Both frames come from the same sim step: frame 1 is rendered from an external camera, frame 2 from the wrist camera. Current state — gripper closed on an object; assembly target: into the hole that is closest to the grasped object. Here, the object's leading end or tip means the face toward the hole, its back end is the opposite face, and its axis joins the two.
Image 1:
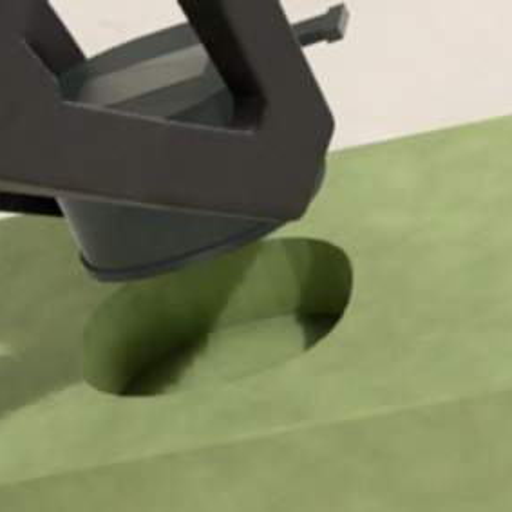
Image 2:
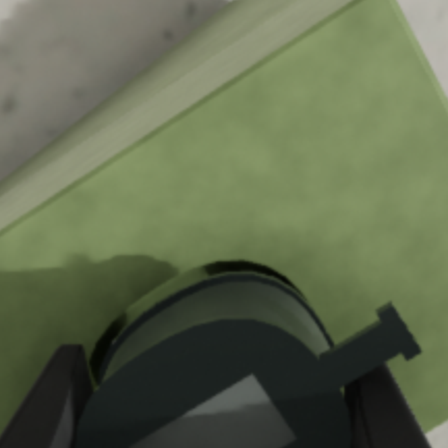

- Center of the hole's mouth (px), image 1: (215, 315)
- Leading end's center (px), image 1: (205, 214)
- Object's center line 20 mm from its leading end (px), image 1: (143, 81)
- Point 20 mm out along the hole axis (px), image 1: (166, 188)
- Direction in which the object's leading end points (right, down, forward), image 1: [0.39, 0.82, 0.43]
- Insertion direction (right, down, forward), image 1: [0.31, 0.79, 0.53]
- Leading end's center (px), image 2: (218, 381)
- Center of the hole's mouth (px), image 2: (210, 374)
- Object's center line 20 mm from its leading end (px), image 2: (212, 441)
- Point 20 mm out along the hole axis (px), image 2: (222, 431)
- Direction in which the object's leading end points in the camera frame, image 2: [0.06, -0.36, 0.93]
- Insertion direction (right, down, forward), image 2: [-0.08, -0.39, 0.92]
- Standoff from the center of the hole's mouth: 12.9 mm
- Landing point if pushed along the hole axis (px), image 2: (210, 347)
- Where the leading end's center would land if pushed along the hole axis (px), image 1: (236, 296)
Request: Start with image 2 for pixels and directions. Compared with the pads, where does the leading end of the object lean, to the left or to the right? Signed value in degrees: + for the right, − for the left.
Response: 0
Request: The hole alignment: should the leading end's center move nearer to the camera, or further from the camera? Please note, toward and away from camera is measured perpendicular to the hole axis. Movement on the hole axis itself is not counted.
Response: Further
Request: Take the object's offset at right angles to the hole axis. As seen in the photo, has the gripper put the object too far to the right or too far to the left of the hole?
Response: It has put it too far to the right.
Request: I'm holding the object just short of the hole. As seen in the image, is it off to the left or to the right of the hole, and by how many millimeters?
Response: To the right, 1.0 mm
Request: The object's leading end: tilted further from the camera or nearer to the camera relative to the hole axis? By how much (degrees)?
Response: Further, 3°
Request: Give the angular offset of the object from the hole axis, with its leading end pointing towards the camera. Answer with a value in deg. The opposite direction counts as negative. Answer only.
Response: -3
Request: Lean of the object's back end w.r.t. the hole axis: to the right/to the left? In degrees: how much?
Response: Left, 7°
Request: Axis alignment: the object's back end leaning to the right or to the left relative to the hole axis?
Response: Left
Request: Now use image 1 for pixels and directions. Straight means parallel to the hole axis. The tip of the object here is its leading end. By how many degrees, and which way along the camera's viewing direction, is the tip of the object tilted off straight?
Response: 7° toward the camera
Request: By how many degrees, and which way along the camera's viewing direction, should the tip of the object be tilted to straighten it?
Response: 7° away from the camera
